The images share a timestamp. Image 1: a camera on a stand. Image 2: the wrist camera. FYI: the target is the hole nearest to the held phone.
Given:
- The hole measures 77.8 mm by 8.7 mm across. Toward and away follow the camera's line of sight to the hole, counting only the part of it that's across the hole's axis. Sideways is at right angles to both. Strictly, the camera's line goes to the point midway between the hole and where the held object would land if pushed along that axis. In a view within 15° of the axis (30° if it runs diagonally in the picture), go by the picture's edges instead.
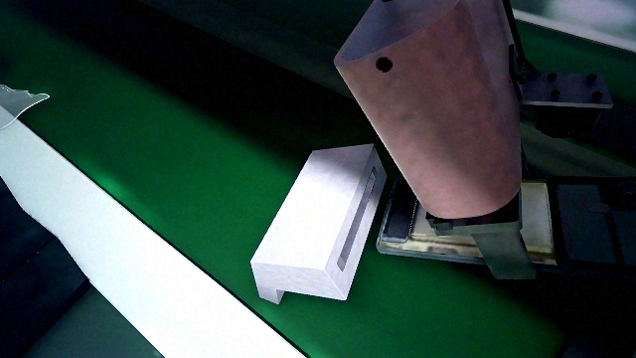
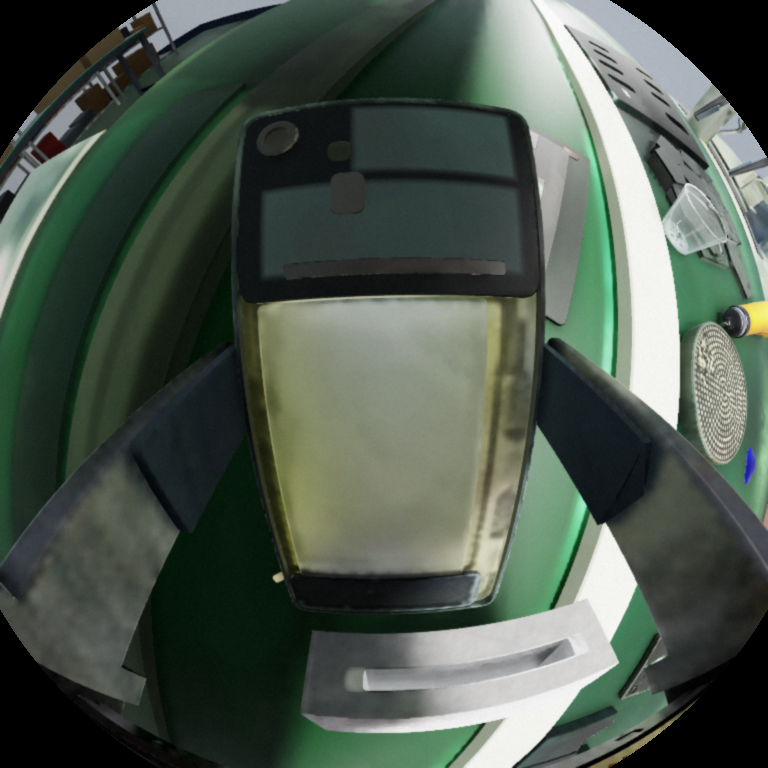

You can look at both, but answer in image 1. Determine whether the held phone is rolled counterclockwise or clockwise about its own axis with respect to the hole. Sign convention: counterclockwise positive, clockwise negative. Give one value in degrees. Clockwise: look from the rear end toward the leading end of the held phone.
0
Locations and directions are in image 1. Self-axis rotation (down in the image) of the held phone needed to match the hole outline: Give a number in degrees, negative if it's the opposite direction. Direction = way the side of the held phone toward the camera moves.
0
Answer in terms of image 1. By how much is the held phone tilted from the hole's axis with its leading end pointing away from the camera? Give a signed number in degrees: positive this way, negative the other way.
-5
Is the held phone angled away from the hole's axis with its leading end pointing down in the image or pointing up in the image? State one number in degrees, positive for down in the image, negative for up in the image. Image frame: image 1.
-3
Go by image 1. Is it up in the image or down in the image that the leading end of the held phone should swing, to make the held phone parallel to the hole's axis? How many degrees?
down, 3 deg
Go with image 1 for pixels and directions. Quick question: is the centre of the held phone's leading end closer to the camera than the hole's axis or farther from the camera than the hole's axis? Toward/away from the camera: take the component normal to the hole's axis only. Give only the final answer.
farther
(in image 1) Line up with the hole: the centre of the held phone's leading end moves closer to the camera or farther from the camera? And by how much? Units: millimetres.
closer, 40.7 mm
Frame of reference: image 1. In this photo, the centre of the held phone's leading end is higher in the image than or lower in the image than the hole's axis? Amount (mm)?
higher, 1.4 mm
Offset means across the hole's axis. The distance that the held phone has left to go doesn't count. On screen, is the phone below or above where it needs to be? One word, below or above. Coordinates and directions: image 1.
above
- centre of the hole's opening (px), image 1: [359, 213]
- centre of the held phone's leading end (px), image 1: [386, 211]
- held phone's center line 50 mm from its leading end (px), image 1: [453, 215]
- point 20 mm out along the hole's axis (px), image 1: [386, 213]
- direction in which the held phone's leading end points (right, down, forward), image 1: [-0.88, -0.01, 0.47]
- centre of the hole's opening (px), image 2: [476, 671]
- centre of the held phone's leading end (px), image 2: [394, 607]
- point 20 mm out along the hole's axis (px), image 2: [490, 653]
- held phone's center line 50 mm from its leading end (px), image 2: [393, 511]
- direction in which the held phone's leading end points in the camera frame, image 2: [0.02, 0.97, 0.24]
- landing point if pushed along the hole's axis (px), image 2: [394, 611]
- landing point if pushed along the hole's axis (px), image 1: [382, 211]
